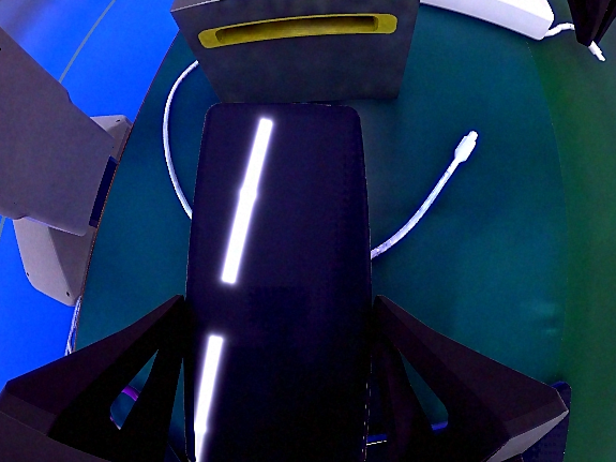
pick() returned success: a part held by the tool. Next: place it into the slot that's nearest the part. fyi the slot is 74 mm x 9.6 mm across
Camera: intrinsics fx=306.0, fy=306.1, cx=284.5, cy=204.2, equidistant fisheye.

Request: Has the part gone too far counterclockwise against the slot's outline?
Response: No
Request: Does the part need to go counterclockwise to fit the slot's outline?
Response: Yes
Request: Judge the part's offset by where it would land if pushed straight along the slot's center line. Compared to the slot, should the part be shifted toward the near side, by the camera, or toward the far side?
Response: Toward the near side, 29 mm.
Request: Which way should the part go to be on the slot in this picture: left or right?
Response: right
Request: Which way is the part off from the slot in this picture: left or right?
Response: left
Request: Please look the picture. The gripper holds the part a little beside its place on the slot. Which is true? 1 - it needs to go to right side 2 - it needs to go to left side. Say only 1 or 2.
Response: 1
